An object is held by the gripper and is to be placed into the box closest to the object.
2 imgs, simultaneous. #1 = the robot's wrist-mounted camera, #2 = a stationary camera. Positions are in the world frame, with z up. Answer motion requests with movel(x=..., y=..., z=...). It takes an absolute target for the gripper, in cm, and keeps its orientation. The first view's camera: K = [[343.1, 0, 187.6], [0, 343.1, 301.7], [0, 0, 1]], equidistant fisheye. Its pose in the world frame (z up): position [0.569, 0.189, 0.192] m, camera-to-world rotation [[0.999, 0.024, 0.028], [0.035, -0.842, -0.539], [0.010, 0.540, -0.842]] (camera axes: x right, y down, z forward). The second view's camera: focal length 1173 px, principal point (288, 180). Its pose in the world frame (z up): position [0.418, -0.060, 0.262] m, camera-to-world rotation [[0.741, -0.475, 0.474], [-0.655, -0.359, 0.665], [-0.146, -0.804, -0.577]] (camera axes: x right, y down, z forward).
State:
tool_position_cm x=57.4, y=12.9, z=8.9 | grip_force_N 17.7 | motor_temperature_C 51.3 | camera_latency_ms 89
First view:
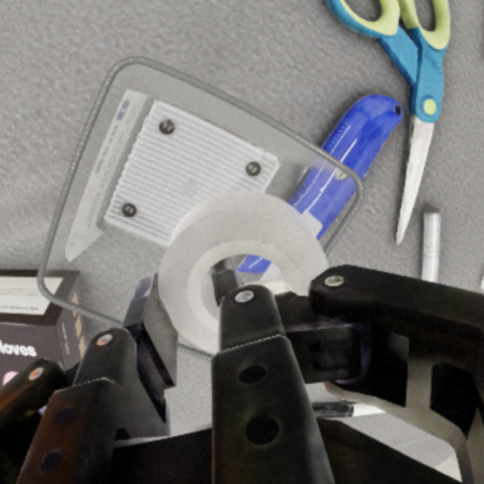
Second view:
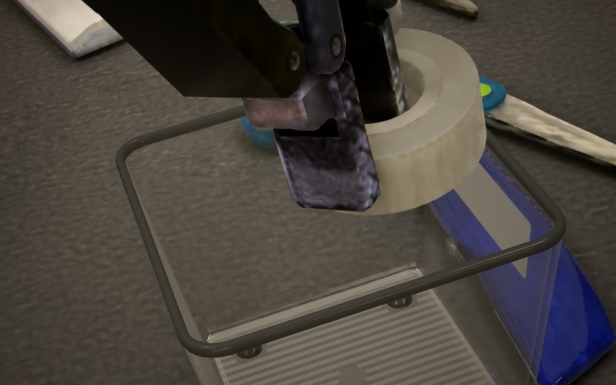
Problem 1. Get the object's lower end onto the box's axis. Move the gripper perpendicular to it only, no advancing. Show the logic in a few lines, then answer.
Now at x=57.4, y=12.9, z=8.9
Move by x=-1.8, y=0.7, z=0.0
x: 57.4 - 1.8 = 55.6
y: 12.9 + 0.7 = 13.6
z: 8.9 + 0.0 = 8.9
So: movel(x=55.6, y=13.6, z=8.9)
